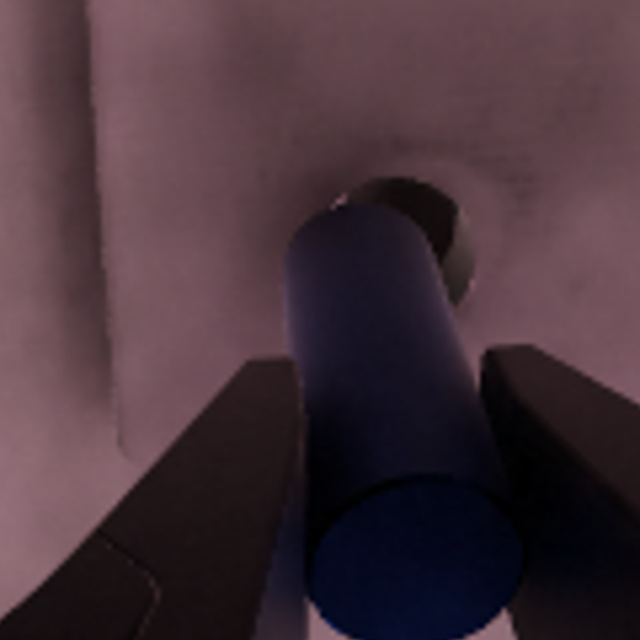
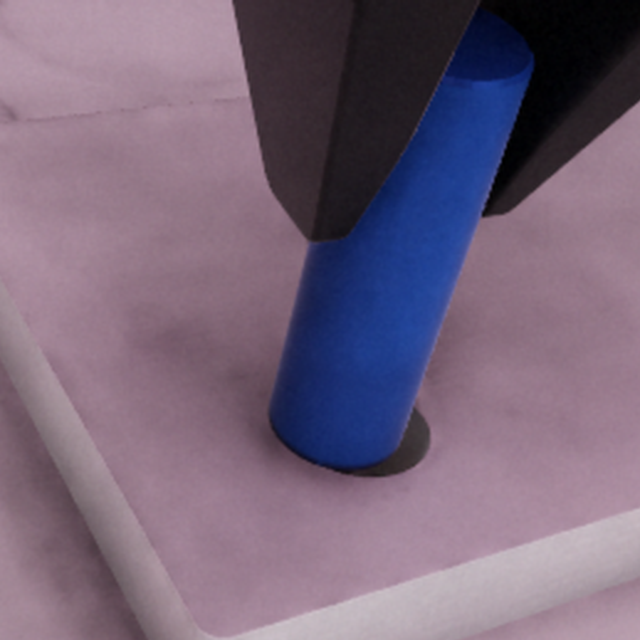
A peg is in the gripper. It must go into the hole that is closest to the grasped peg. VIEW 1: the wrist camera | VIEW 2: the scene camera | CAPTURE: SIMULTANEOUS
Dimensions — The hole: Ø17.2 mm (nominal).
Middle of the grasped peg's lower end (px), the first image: [357, 271]
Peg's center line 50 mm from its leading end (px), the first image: [417, 570]
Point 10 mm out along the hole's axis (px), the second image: [373, 360]
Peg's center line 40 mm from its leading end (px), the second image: [422, 131]
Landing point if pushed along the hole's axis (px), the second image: [332, 436]
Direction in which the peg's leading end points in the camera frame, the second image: [-0.20, 0.71, 0.68]
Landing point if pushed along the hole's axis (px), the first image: [356, 265]
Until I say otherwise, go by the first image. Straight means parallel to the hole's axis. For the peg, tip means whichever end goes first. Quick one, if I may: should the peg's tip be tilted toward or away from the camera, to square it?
Away
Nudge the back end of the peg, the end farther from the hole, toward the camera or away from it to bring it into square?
Toward the camera
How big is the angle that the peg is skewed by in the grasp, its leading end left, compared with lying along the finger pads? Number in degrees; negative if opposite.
-0.2
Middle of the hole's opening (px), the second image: [359, 426]
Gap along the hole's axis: 2.2 mm
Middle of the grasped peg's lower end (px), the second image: [334, 422]
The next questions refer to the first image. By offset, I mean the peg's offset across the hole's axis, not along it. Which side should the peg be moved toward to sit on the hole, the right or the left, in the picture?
right
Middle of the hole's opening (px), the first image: [394, 258]
